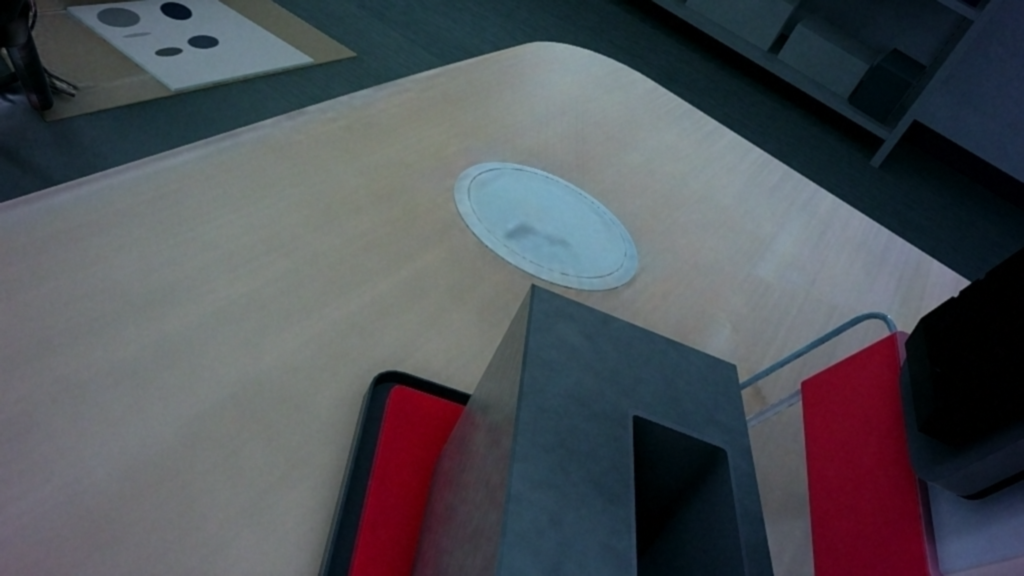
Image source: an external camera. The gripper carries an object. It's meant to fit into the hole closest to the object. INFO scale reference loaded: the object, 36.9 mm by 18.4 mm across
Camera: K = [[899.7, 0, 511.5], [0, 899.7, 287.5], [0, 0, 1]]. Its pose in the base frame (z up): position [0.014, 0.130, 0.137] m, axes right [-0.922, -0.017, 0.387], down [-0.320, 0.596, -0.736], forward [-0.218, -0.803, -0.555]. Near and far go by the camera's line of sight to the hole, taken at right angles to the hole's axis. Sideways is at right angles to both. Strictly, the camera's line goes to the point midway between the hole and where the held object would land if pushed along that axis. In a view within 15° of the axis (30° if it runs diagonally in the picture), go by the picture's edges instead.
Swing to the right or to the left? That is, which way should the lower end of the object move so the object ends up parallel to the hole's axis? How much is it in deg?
Right, 16.7 degrees
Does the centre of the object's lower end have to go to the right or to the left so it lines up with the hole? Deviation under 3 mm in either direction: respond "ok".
Left
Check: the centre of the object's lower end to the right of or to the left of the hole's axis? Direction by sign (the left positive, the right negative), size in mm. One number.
-17.6
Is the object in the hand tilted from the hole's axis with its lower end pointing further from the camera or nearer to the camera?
Further
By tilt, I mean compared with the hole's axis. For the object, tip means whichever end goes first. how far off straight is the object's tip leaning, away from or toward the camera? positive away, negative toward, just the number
+15.7°
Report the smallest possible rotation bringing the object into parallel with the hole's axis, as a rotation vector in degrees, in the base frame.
[23, 3, 0]
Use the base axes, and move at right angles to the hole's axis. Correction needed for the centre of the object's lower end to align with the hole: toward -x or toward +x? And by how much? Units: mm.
+x, 21.4 mm
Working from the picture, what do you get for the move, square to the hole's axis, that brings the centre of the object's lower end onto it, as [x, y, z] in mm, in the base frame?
[21.4, -1.9, 0.0]
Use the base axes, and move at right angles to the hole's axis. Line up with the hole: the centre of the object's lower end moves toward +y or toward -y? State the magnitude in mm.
-y, 1.9 mm
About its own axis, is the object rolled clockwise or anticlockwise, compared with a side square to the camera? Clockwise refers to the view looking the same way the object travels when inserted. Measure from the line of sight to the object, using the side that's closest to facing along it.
Clockwise
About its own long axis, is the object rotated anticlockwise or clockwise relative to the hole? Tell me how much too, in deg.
Anticlockwise, 9.4 degrees
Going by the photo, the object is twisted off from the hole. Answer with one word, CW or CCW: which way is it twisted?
CCW
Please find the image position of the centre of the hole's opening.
(687, 511)
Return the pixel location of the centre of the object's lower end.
(853, 497)
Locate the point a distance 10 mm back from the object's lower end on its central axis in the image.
(899, 481)
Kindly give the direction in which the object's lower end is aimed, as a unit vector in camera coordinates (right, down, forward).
[-0.40, 0.43, 0.81]
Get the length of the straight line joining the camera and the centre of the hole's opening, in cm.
15.9 cm
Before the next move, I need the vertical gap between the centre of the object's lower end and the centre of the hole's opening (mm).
15.8 mm
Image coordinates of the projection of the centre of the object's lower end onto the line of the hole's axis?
(736, 451)
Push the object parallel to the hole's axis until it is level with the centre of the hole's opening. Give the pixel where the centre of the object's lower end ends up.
(798, 553)
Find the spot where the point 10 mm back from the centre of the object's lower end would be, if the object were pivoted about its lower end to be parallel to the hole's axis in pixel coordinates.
(891, 458)
